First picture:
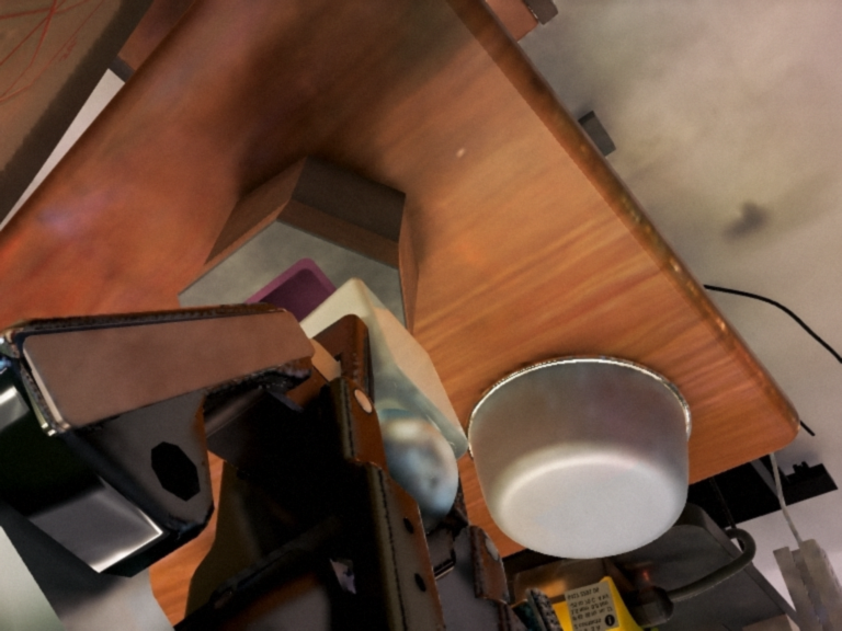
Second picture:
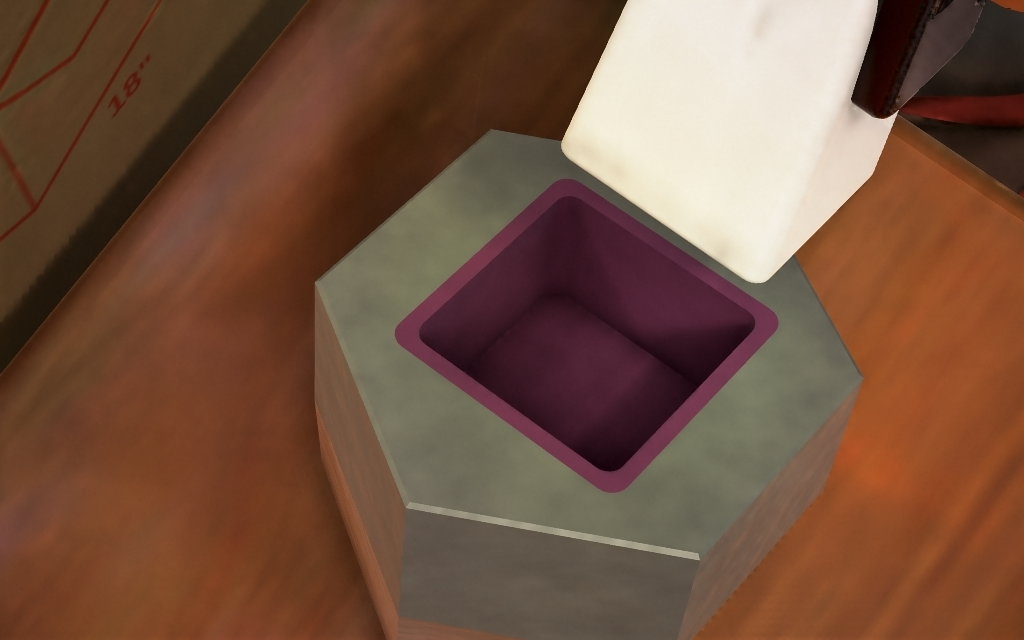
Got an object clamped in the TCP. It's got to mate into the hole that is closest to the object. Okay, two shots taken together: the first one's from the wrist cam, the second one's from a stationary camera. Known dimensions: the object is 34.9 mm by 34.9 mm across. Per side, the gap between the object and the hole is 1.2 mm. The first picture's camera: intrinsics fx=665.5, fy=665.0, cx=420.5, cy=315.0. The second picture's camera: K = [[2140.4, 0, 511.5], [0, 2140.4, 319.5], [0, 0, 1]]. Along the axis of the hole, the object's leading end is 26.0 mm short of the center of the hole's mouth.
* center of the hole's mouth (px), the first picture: (299, 341)
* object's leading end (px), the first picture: (349, 355)
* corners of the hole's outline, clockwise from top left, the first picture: (218, 331), (306, 265), (378, 350), (292, 411)
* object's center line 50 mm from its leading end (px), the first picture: (377, 434)
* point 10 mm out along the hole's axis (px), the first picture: (295, 353)
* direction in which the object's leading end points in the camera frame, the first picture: [-0.23, -0.30, 0.93]
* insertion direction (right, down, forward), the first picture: [-0.04, -0.36, 0.93]
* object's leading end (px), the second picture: (717, 163)
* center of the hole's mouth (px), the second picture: (588, 327)
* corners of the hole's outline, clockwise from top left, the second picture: (411, 334), (567, 190), (762, 320), (611, 478)
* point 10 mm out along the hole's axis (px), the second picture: (595, 286)
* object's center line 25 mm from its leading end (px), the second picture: (775, 31)
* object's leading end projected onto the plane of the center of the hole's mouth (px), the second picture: (691, 275)
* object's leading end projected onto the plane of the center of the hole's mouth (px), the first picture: (353, 322)
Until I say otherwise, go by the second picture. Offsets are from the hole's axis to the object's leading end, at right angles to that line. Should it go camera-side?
Yes.
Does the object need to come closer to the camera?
Yes.
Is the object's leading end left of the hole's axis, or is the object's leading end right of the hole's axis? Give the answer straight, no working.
right
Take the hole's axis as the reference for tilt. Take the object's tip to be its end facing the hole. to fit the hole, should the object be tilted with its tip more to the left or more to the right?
right
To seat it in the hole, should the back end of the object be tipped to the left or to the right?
left
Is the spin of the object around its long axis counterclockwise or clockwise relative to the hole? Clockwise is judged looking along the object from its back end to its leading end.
counterclockwise
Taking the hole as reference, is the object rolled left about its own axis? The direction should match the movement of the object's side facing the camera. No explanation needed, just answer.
no
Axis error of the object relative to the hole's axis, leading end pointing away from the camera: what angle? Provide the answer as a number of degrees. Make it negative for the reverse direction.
-7
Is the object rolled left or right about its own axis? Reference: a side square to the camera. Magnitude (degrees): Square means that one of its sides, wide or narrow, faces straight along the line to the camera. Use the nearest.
left, 16 degrees
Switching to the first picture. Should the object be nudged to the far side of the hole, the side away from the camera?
Yes
